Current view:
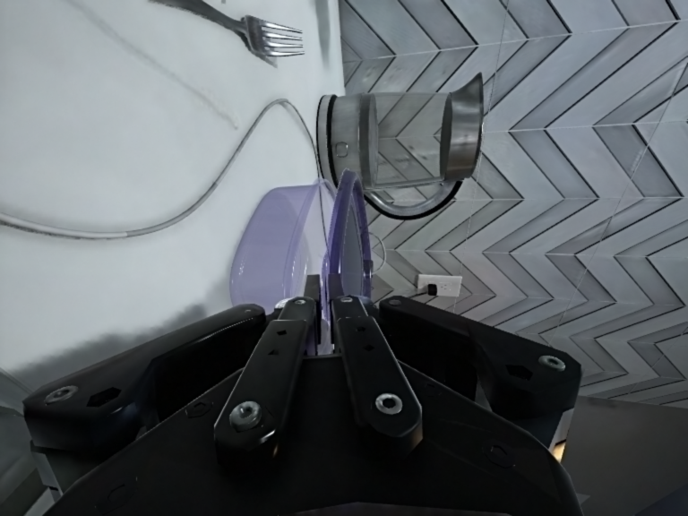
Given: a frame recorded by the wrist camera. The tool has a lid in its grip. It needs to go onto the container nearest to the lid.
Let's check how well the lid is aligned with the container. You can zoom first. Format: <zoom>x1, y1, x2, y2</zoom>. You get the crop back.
<zoom>100, 90, 510, 500</zoom>
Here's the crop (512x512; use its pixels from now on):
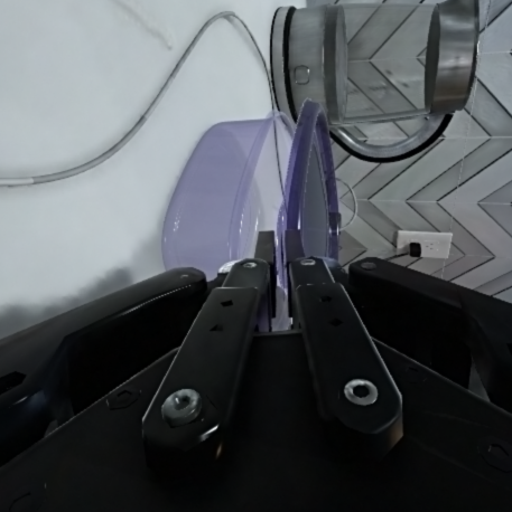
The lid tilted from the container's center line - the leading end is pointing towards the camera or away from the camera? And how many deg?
1° towards
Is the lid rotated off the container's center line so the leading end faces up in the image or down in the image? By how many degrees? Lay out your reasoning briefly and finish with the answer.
Leading end at [314, 229]
10 mm back along its center line: [327, 229]
If it were straight, that would be at [327, 230]
The difference has a component of 0.8 px up in the image
At about 1.32 px/mm, that's 0.8 / 1.32 = 0.6 mm
Its rear end leans asin(0.6 / 10) = 3° that way, so its leading end points down in the image
So: 3° down
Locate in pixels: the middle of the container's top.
[284, 228]
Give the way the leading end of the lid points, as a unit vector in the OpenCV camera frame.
[-0.98, 0.03, 0.20]
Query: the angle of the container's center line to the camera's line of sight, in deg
74
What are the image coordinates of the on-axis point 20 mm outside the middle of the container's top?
[308, 229]
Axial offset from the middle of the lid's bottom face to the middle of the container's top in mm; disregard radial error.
27.7 mm
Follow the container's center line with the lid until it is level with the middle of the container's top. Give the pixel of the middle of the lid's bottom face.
[279, 227]
